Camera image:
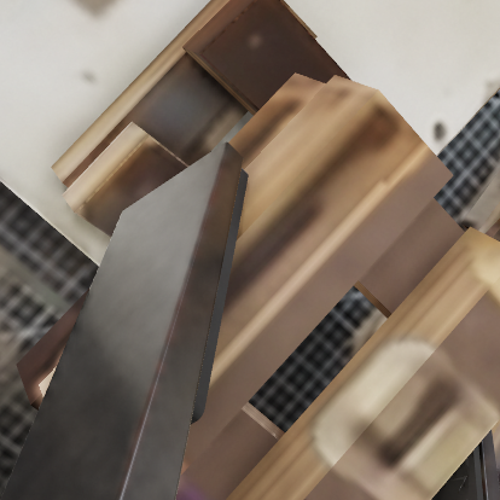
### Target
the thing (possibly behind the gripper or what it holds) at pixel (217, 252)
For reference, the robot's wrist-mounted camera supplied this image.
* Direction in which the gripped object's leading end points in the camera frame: [-0.43, -0.20, 0.88]
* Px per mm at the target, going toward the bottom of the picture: 4.4
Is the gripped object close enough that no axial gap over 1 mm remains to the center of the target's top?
No
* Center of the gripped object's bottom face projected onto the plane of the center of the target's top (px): (218, 263)
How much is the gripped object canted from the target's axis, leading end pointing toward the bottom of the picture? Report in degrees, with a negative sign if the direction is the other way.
-1
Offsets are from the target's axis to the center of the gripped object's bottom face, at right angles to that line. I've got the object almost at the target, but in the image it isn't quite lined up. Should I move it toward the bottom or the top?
top
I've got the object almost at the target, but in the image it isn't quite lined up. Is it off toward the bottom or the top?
bottom
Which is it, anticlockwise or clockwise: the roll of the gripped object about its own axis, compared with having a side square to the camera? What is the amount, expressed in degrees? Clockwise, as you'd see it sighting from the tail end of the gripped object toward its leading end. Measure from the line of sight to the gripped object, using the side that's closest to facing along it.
1° anticlockwise
